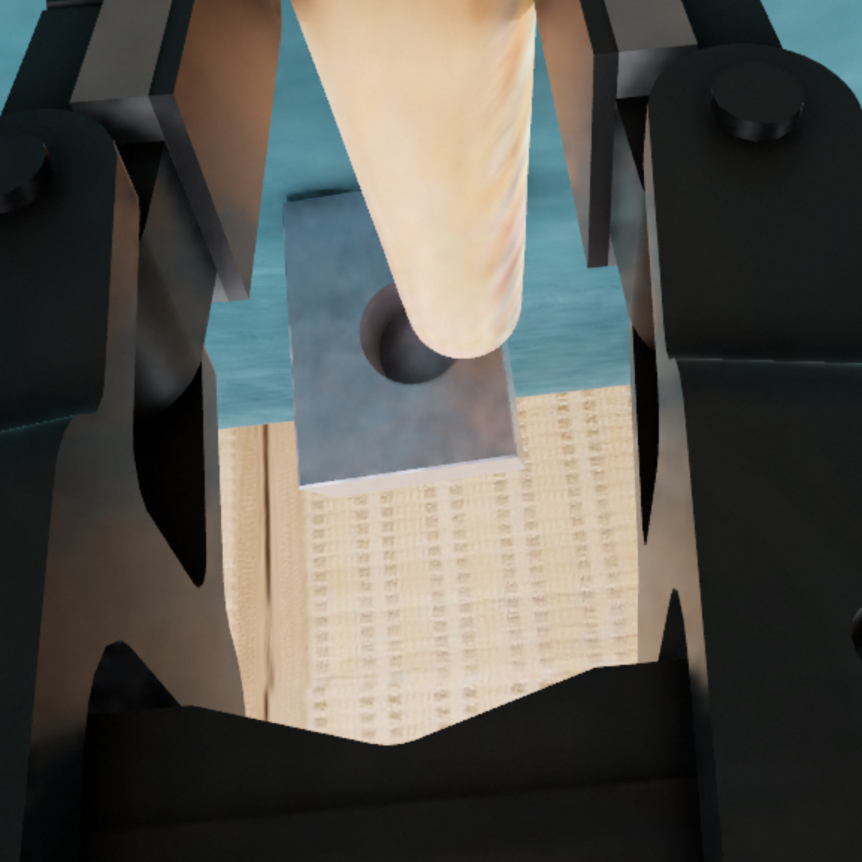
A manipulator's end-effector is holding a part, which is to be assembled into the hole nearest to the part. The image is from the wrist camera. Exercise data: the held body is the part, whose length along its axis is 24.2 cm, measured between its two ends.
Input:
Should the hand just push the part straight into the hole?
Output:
No. Tilt the part's back end 4 degrees to the left, pivoting on its leading end. Move the part 16.5 mm to the left. Then guide it straight in.
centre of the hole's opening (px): [412, 328]
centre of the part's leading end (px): [464, 302]
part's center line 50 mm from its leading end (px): [452, 233]
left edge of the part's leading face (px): [407, 302]
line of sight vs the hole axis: 14 degrees

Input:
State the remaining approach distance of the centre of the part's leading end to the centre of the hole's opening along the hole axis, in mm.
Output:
Unclear from nearly end-on: about 18 to 46 mm. A look from the side would settle it.
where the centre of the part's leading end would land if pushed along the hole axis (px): [476, 329]
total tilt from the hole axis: 4 degrees
